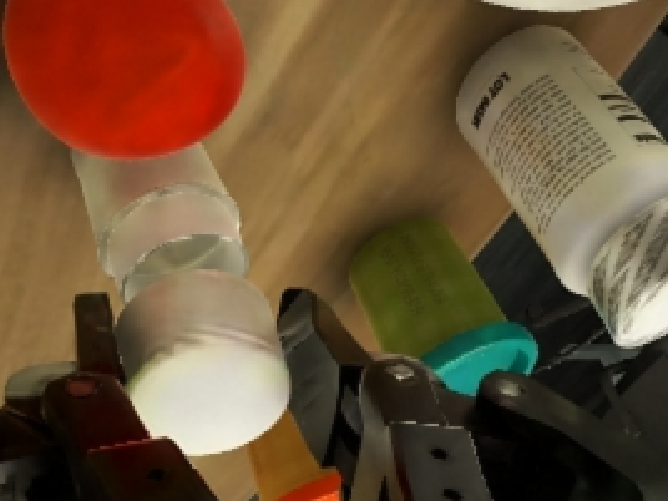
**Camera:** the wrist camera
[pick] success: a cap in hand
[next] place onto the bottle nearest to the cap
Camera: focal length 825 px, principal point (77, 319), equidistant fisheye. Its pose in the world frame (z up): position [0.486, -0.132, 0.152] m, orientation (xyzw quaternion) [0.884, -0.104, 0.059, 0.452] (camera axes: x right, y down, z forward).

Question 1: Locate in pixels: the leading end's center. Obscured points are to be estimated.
(193, 331)
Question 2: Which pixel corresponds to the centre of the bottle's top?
(185, 281)
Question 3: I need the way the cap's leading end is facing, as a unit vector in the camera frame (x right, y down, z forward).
[-0.06, -0.68, 0.73]
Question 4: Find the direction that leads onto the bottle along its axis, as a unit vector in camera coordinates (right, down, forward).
[-0.20, -0.79, 0.59]
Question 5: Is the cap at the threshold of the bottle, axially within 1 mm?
no
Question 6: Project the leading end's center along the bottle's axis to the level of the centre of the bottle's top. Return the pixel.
(173, 275)
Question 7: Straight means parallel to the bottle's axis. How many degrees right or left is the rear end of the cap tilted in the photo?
5° left.
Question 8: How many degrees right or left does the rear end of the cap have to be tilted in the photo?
5° right.
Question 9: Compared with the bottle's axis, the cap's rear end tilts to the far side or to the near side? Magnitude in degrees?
near side, 12°
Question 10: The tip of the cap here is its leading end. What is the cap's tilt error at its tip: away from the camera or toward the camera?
The tip is off by 12° away from the camera.
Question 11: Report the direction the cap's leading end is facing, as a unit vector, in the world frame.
[0.12, -0.19, -0.97]
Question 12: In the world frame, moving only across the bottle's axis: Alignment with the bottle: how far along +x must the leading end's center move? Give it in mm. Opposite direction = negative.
+2.6
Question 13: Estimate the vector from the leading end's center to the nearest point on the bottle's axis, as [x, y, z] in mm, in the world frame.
[2.6, -2.9, 0.0]
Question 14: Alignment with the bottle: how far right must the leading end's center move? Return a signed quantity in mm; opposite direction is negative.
+2.1
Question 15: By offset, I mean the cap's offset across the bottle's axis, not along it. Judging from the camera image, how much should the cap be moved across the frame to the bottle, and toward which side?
2.1 mm toward the right
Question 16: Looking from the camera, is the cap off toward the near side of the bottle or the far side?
Near side
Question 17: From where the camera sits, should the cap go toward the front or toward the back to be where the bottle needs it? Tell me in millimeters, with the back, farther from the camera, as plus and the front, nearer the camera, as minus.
+3.4 mm
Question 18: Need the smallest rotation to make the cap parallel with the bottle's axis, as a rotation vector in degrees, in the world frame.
[11, 7, 0]
